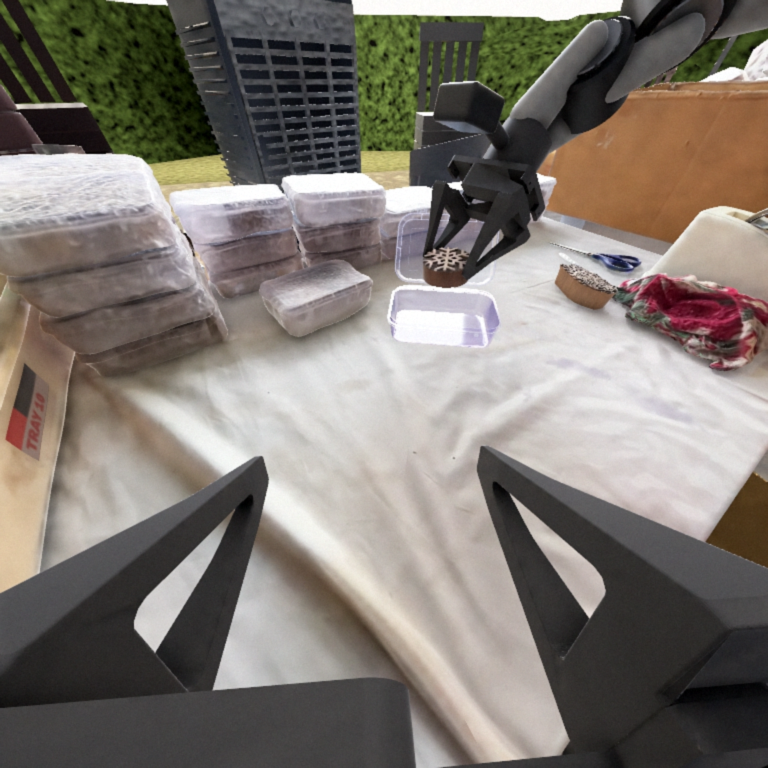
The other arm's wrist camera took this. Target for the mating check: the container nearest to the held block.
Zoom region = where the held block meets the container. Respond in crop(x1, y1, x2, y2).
crop(360, 180, 560, 380)
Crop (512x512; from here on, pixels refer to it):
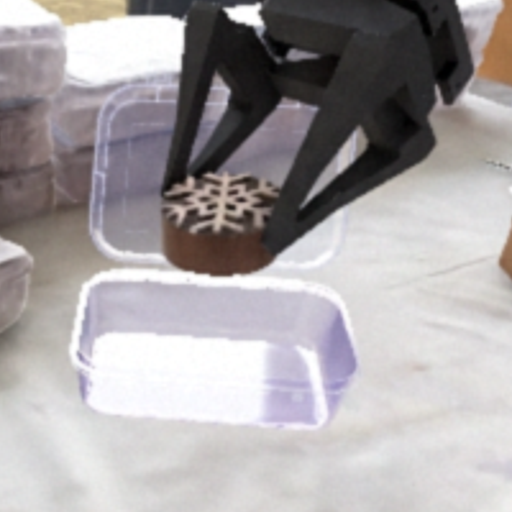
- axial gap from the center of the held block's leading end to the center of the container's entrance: 27.4 mm
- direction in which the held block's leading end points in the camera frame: [0.14, 0.64, 0.76]
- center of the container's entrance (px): (214, 321)
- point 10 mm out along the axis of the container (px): (217, 303)
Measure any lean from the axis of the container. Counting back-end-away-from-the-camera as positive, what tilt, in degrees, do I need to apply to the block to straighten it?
4 degrees
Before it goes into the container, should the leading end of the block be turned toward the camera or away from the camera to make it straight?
toward
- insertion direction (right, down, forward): [0.00, 0.67, 0.75]
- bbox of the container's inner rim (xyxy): [74, 269, 362, 383]
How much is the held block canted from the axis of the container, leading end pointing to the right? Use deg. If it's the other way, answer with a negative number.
8
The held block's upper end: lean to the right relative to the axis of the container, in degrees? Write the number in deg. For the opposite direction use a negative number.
-8
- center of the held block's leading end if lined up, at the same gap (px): (223, 269)
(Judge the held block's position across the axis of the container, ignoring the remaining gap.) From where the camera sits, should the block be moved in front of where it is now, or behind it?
in front
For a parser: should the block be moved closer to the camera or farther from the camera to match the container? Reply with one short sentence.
It should be moved closer to the camera.
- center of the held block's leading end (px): (218, 247)
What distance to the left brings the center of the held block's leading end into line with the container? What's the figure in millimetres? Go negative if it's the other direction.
-4.3
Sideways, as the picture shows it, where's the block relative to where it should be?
Too far left
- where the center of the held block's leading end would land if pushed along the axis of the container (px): (209, 298)
